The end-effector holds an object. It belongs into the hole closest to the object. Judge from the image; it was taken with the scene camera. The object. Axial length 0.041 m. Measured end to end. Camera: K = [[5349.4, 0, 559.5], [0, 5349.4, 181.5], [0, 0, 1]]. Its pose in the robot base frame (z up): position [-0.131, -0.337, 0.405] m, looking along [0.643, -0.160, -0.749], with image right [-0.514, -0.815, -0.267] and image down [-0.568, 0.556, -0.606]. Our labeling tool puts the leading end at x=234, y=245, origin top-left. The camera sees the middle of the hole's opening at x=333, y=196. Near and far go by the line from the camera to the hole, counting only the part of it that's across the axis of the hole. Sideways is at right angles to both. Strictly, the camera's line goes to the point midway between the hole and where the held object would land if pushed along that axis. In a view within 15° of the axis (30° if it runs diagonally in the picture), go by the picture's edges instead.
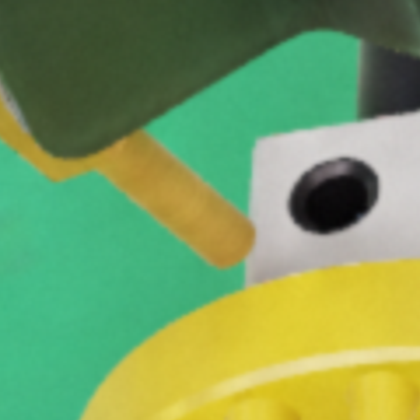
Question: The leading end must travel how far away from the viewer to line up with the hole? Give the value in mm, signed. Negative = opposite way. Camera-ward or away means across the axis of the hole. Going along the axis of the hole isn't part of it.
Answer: 0.8

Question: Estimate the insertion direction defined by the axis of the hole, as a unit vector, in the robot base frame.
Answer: [0.00, 0.00, -1.00]

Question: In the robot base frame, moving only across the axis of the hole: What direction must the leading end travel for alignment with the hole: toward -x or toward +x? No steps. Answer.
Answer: -x

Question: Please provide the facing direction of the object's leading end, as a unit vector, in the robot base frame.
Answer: [0.00, -0.26, -0.97]

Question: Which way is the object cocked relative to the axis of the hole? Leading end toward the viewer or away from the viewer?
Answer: away

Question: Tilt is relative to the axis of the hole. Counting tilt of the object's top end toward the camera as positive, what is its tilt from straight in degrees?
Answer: 3°

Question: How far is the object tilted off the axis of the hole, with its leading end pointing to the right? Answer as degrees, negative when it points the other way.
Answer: 15

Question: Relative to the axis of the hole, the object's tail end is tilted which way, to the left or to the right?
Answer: left
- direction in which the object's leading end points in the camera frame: [0.47, 0.44, 0.77]
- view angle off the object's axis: 42°
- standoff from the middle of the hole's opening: 1.0 mm
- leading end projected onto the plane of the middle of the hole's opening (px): x=238, y=252
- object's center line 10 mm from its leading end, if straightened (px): x=196, y=172
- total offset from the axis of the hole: 9.2 mm
